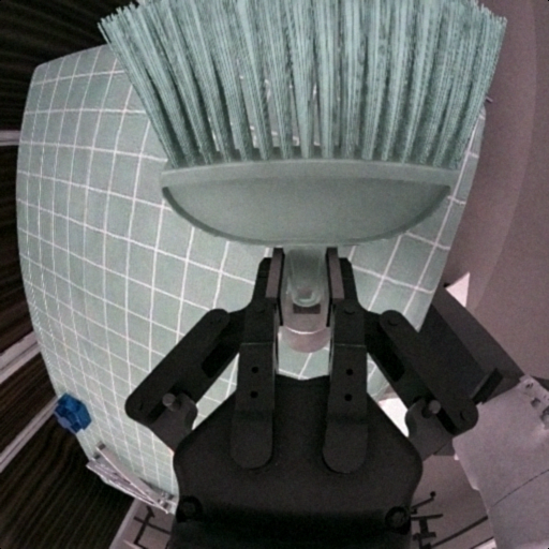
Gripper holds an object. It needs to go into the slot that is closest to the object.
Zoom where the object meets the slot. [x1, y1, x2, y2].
[270, 210, 380, 320]
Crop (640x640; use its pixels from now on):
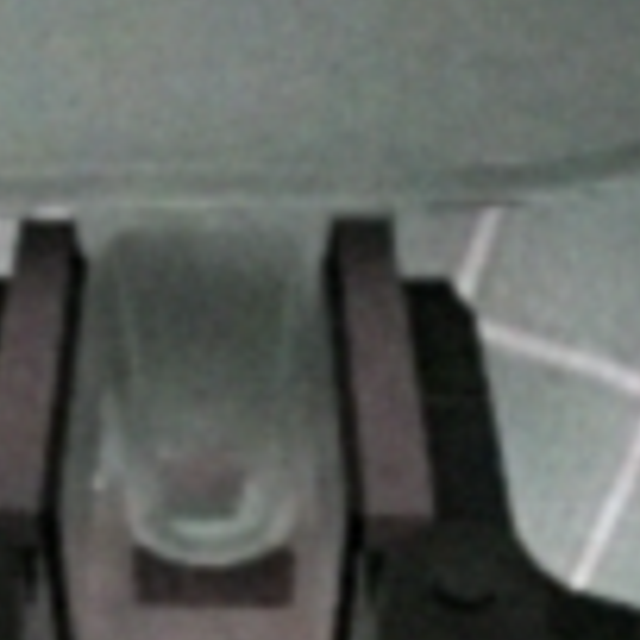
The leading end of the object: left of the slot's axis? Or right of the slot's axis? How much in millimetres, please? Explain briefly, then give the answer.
Leading end at [209, 538], slot at [212, 575]
Gap along the axis ≈ 3.3 mm
Pushed straight in, it lands at [209, 554]
Its miss has a component of 2.2 px left
Scale that way ≈ 7.65 px/mm
Offset = 2.2 / 7.65 = 0.3 mm
=> Left, 0.3 mm
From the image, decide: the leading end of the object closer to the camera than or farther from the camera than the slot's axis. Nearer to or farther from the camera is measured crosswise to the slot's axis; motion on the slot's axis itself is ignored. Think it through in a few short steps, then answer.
Leading end at [209, 538], slot at [212, 575]
Gap along the axis ≈ 3.3 mm
Pushed straight in, it lands at [209, 554]
Its miss has a component of 21.5 px farther from the camera
Scale that way ≈ 6.12 px/mm
Offset = 21.5 / 6.12 = 3.5 mm
=> Farther
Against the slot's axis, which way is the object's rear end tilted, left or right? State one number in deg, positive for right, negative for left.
0
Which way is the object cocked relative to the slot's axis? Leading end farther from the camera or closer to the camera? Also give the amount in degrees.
Farther, 15°
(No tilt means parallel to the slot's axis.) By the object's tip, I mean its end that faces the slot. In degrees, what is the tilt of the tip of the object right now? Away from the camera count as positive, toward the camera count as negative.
+15°
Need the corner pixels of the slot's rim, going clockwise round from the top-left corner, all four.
[131, 543], [296, 546], [296, 608], [125, 605]
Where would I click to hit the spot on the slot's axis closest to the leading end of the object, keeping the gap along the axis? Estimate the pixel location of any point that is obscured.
[212, 560]
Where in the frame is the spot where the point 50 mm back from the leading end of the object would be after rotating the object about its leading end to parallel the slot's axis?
[200, 249]
